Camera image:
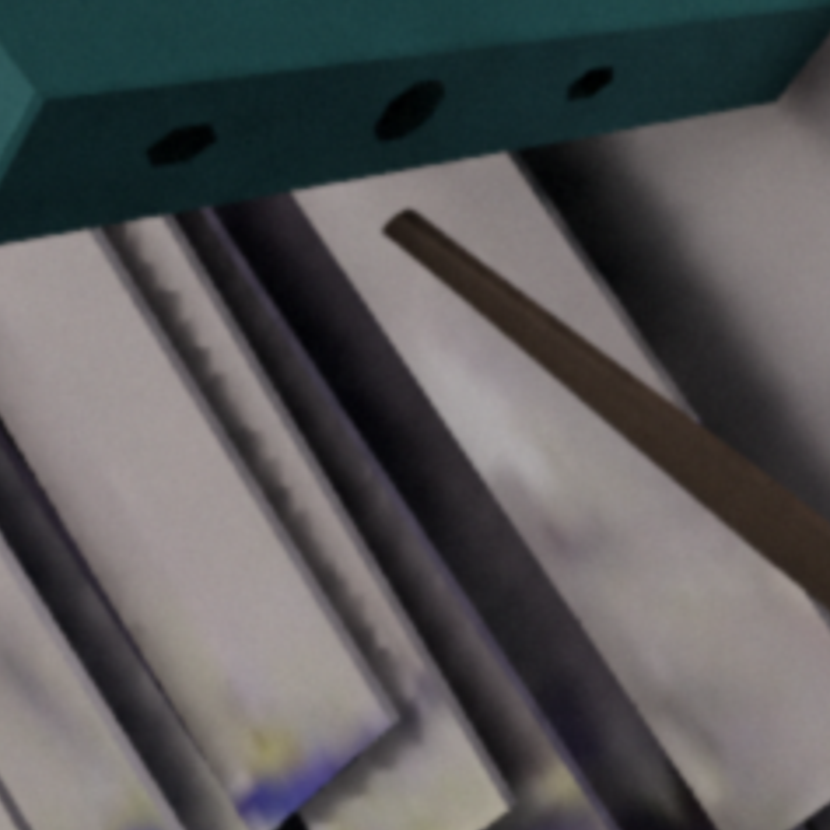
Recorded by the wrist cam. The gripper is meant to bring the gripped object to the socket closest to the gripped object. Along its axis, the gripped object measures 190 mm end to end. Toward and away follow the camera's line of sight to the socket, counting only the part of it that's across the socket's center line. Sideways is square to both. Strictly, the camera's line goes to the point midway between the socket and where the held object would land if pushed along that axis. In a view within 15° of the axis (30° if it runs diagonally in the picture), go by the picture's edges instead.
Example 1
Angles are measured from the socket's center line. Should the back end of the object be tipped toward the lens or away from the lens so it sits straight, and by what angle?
Toward the lens, 4°

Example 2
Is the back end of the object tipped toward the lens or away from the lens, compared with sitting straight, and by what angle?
Away from the lens, 4°

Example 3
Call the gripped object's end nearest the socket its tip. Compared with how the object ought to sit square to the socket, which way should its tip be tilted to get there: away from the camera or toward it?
Away from the camera

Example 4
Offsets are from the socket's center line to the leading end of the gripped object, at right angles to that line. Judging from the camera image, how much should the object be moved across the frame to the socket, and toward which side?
5.2 mm toward the right

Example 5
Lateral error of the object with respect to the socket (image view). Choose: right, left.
Left

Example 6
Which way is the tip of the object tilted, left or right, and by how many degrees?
Left, 12 degrees

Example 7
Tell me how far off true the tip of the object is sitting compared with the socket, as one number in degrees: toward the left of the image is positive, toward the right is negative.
12°
